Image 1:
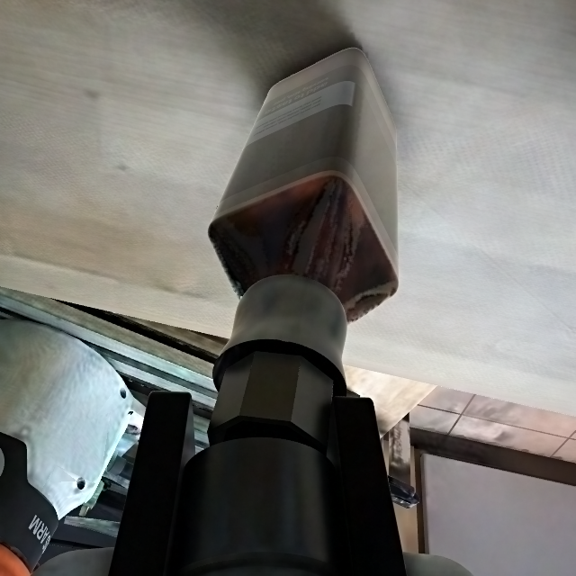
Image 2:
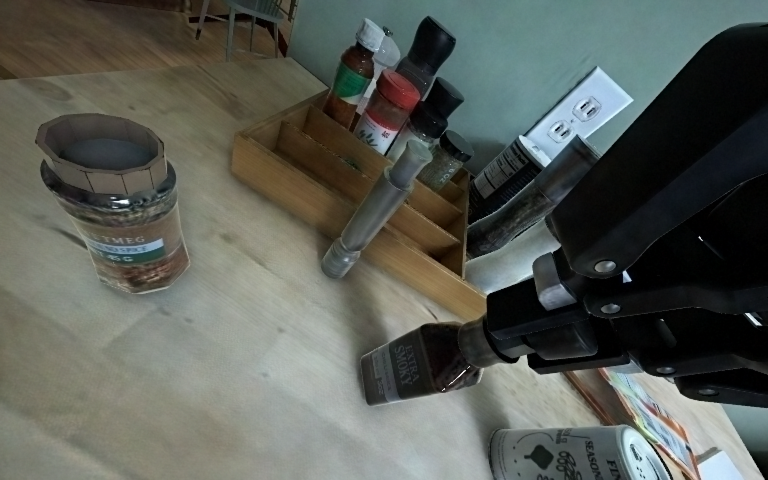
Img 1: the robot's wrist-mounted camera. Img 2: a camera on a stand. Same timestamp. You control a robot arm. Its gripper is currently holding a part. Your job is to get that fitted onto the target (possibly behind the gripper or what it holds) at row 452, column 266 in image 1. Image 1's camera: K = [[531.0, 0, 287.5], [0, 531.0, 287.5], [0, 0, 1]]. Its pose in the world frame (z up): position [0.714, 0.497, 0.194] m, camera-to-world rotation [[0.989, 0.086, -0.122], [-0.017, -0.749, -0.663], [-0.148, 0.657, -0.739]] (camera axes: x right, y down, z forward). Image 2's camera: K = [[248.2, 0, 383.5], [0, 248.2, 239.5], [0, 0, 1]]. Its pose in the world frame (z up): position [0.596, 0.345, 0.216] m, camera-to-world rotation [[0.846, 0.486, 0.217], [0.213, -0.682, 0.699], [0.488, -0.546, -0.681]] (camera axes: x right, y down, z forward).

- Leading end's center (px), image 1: (260, 480)
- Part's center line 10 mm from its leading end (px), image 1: (259, 539)
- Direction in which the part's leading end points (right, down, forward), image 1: [-0.02, -0.66, 0.75]
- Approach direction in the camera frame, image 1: [0.15, -0.66, 0.74]
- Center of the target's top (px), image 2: (526, 327)
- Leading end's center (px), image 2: (534, 328)
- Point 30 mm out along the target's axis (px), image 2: (592, 303)
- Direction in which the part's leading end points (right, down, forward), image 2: [-0.62, 0.45, 0.64]
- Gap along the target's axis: 4 mm
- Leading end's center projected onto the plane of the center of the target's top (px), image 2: (527, 330)
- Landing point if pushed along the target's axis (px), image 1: (264, 459)

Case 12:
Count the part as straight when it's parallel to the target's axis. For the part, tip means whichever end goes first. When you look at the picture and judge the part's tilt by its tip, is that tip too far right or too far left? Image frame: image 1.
The tip is too far left.

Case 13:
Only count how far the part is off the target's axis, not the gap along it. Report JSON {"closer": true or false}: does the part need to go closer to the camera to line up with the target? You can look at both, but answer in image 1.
{"closer": true}

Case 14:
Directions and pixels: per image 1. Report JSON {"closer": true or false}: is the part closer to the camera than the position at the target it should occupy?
{"closer": false}

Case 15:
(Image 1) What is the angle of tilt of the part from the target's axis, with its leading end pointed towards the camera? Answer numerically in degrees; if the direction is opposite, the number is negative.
-1

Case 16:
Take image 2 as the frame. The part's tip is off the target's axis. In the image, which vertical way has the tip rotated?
Up

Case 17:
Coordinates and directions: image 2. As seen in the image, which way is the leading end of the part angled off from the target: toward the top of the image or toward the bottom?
top
